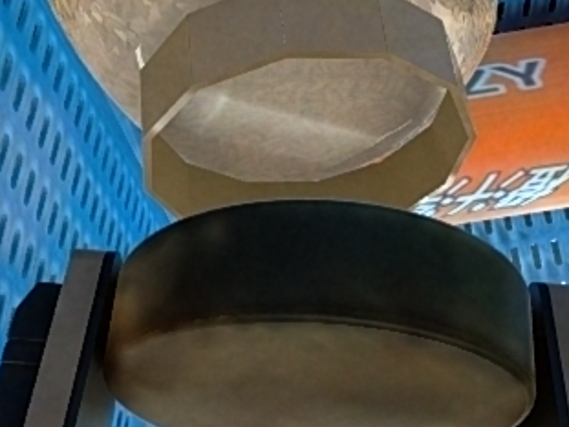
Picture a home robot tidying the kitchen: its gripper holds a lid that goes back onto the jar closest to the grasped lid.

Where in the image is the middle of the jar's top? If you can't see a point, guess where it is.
(307, 163)

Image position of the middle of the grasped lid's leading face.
(322, 303)

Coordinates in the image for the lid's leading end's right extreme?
(527, 306)

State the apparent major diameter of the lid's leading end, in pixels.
410 px

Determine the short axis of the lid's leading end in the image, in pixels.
179 px

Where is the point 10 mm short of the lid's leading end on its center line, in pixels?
(319, 360)

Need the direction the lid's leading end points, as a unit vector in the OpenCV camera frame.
[0.06, -0.89, 0.44]

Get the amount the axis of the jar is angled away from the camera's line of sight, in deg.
56°

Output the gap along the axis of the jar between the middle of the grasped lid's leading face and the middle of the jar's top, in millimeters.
26.8 mm

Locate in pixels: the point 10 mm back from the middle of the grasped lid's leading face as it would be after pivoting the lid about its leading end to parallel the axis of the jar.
(329, 360)

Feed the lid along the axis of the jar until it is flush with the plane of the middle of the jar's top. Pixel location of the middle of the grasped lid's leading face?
(304, 166)

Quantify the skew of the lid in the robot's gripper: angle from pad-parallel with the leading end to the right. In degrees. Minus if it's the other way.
0

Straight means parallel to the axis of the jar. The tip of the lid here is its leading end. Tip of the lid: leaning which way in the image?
Right

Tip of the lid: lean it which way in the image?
Left

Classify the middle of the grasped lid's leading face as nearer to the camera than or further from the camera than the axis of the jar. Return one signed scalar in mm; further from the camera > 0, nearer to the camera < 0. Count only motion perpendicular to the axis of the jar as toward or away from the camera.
0.6

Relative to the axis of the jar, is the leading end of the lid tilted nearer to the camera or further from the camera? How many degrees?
further, 1°

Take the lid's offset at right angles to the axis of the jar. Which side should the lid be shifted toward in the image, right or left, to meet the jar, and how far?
Right, 0.7 mm

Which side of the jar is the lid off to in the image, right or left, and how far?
Left, 0.7 mm
